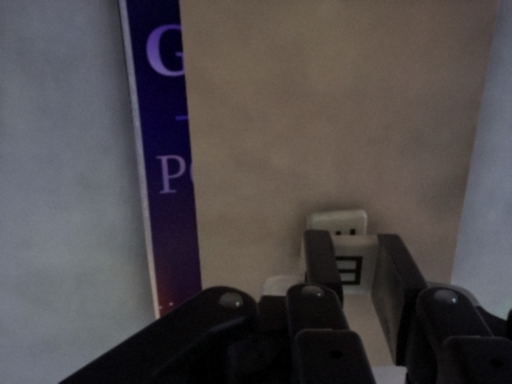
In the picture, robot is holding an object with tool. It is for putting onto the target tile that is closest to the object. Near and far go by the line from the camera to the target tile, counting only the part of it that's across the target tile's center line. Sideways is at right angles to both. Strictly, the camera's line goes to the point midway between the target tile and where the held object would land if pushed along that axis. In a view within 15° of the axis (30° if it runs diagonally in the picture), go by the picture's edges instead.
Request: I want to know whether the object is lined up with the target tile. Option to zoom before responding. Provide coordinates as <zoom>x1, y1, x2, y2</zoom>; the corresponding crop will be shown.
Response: <zoom>280, 170, 420, 310</zoom>
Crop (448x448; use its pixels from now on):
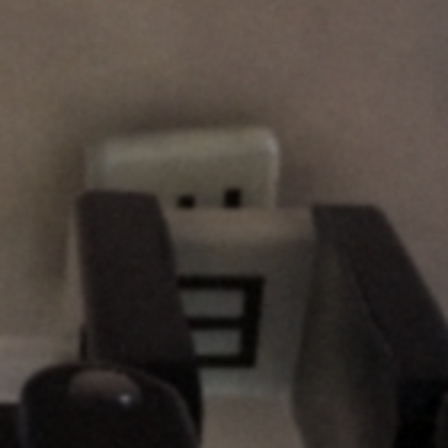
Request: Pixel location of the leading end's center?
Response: (211, 288)
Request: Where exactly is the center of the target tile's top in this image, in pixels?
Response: (184, 229)
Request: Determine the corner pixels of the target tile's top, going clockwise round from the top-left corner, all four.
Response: (93, 153), (283, 139), (270, 300), (89, 314)
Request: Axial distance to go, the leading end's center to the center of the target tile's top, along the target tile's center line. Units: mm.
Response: 11.4 mm
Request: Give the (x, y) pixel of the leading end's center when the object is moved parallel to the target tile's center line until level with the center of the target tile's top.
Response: (183, 225)
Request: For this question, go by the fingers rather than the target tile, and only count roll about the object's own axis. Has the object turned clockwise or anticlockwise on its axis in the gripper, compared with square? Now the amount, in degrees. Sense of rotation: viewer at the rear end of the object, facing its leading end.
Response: 2.8° anticlockwise
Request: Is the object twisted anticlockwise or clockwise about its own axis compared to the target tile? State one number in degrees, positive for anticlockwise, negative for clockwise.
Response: -0.2
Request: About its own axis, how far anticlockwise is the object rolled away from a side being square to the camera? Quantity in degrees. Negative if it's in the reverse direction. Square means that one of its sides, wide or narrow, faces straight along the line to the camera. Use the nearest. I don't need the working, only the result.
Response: -11.9
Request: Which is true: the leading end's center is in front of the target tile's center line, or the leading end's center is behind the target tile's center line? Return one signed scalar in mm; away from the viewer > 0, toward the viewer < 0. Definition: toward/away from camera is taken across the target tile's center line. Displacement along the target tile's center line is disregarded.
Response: -0.4
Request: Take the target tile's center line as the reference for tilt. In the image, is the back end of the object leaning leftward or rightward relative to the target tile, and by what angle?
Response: Leftward, 8.5°
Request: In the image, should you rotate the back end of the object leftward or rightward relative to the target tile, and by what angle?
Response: Rightward, 8.5°
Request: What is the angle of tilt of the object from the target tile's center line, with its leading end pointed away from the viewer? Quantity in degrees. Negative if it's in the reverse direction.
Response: -0.5
